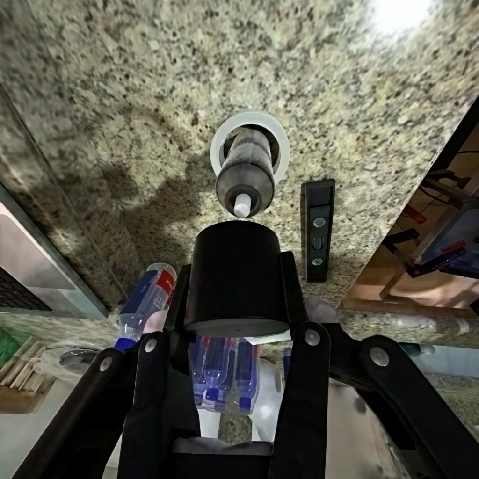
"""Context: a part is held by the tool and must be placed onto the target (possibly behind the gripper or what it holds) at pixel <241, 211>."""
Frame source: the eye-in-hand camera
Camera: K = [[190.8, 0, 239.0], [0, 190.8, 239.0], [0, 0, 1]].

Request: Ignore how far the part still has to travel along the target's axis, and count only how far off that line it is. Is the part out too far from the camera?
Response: Yes
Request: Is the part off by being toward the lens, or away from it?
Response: Away from the lens, 5.8 mm.
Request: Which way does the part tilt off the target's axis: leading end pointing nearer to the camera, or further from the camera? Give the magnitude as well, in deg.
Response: 14.7° nearer
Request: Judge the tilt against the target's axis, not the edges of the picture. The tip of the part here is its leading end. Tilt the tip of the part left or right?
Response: Right
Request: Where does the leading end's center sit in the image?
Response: (237, 247)
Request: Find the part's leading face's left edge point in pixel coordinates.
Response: (194, 245)
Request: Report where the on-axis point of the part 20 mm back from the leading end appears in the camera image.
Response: (237, 277)
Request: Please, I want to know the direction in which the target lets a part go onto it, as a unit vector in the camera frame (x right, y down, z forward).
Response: [0.09, -0.64, 0.76]
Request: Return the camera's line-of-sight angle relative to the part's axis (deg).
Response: 57.5
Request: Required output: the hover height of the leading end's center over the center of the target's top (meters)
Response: 0.0321
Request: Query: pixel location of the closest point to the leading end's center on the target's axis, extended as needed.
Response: (237, 239)
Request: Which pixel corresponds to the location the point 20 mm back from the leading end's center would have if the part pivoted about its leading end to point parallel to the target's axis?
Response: (233, 271)
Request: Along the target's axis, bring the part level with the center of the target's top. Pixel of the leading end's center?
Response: (241, 218)
